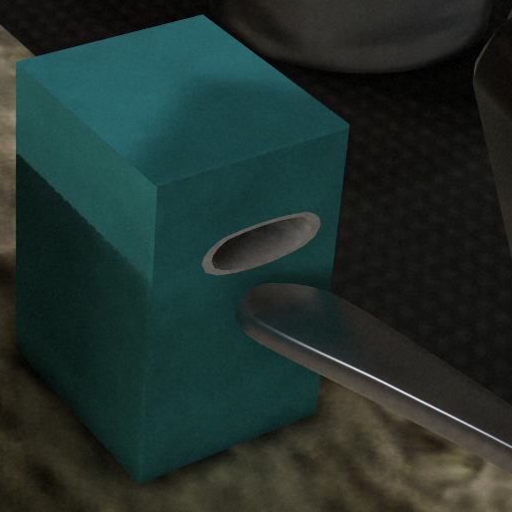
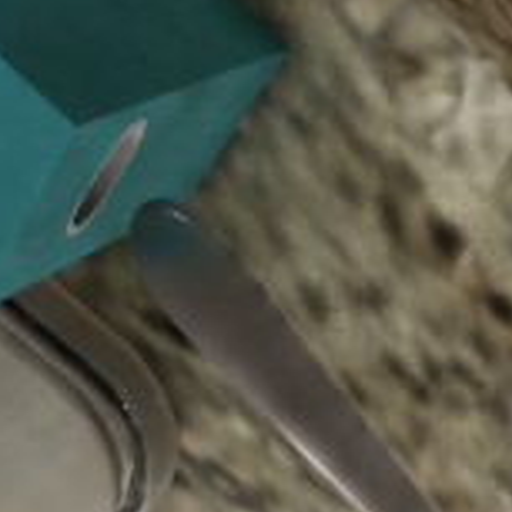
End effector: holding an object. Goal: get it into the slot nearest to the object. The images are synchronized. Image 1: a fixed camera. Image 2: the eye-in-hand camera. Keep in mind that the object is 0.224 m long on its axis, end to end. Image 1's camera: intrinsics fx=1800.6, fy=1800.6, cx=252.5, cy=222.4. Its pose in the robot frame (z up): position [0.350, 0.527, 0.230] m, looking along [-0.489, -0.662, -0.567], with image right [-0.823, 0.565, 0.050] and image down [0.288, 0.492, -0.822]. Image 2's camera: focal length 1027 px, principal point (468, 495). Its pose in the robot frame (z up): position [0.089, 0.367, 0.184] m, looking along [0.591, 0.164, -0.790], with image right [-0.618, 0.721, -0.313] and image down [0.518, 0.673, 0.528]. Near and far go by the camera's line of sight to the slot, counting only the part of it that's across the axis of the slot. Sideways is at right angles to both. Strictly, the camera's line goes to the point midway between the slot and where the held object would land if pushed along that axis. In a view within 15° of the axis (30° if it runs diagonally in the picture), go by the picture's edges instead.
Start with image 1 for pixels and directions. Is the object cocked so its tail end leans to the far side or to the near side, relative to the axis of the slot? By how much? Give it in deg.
9 degrees to the near side
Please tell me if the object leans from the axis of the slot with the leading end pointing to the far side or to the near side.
far side
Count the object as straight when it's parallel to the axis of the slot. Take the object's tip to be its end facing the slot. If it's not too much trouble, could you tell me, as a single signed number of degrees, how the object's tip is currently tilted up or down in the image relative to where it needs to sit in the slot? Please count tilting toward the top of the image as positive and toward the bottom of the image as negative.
-8°
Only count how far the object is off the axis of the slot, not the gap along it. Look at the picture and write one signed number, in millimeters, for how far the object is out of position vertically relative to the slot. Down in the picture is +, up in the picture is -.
+7.6 mm
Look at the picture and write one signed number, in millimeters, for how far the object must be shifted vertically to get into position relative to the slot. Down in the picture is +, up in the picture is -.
-7.6 mm
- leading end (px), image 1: (254, 294)
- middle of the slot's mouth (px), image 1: (262, 243)
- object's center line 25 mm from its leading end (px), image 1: (341, 345)
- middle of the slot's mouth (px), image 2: (105, 179)
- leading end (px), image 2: (138, 209)
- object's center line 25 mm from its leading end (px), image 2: (236, 323)
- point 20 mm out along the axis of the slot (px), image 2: (202, 268)
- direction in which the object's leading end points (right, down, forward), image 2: [-0.65, -0.76, 0.01]
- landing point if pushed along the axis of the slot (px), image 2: (116, 189)
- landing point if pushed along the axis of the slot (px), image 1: (238, 280)
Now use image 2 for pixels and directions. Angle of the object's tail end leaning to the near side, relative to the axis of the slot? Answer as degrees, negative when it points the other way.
+9
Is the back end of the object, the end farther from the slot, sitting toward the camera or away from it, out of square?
Toward the camera
